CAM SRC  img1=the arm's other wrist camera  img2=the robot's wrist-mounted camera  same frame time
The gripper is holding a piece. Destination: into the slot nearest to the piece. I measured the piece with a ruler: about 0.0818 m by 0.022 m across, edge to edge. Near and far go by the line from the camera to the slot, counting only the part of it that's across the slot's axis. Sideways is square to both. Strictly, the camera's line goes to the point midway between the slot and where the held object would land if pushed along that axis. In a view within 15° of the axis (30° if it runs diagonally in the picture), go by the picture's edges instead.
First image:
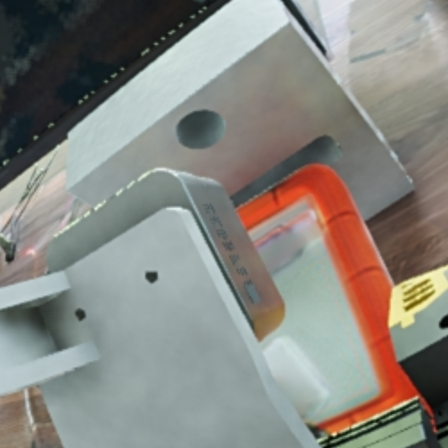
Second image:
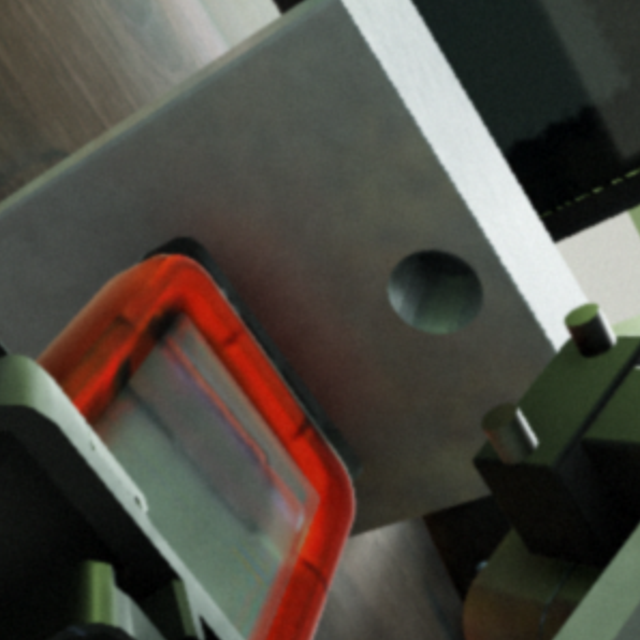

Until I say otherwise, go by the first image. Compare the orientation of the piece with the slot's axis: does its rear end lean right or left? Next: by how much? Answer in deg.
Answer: 0 deg
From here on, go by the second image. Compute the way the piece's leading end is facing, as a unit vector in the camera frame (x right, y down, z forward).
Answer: [0.26, -0.51, 0.82]
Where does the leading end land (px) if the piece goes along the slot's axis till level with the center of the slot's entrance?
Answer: (267, 347)
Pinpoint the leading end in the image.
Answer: (249, 379)
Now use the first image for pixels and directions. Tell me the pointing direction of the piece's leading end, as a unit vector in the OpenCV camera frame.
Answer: [-0.22, -0.63, 0.75]
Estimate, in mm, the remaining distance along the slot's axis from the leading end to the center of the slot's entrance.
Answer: 14.2 mm
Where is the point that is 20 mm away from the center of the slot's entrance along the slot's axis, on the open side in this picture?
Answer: (280, 217)
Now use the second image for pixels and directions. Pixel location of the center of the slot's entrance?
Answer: (252, 372)
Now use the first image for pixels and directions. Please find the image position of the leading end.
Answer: (260, 206)
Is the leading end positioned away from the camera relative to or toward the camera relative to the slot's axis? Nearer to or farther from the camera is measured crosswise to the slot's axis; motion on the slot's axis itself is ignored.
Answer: Toward
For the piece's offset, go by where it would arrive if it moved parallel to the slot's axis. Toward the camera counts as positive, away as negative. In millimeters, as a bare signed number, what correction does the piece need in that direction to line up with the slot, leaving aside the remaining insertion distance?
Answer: -6.4
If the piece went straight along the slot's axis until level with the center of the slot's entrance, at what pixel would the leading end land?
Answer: (253, 185)
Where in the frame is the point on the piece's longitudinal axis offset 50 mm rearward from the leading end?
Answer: (288, 293)
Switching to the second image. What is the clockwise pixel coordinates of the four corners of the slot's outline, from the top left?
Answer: (126, 265), (191, 229), (370, 473), (305, 496)
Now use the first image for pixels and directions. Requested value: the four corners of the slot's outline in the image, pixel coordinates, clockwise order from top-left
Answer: (194, 219), (326, 131), (346, 154), (220, 236)
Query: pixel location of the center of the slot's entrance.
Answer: (269, 188)
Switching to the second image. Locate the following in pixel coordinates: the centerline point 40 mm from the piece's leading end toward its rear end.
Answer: (186, 490)
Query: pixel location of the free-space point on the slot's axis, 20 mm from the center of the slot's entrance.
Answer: (225, 419)
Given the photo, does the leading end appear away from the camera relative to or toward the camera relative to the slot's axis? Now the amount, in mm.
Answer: Toward, 9.8 mm
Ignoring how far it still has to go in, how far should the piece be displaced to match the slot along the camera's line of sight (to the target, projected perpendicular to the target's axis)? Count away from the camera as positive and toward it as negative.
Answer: +9.8 mm
